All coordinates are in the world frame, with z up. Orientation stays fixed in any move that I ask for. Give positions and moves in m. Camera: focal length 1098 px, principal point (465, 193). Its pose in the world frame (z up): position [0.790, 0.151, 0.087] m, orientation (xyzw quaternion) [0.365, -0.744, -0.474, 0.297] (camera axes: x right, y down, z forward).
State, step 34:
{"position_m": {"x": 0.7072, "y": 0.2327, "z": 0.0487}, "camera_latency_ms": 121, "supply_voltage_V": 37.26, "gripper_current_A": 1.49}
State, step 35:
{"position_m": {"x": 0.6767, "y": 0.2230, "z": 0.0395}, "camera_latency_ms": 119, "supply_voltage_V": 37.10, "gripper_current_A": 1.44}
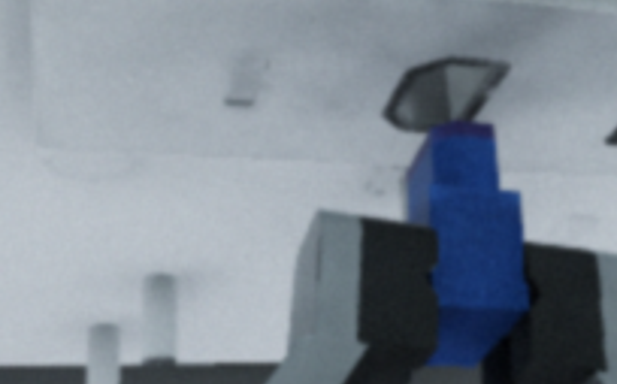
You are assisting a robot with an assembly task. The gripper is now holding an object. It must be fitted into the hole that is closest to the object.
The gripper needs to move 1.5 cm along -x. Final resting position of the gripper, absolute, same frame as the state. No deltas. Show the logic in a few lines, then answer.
Now at {"x": 0.6767, "y": 0.2230, "z": 0.0395}
Move by {"x": -0.0150, "y": 0.0000, "z": 0.0000}
x: 0.6767 - 0.0150 = 0.6617
y: 0.2230 + 0.0000 = 0.2230
z: 0.0395 + 0.0000 = 0.0395
Final answer: {"x": 0.6617, "y": 0.2230, "z": 0.0395}
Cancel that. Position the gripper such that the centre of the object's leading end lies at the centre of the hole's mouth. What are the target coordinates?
{"x": 0.6751, "y": 0.2239, "z": 0.0298}
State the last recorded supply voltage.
37.10 V
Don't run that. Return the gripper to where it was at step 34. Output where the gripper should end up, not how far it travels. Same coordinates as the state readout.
{"x": 0.7072, "y": 0.2327, "z": 0.0487}
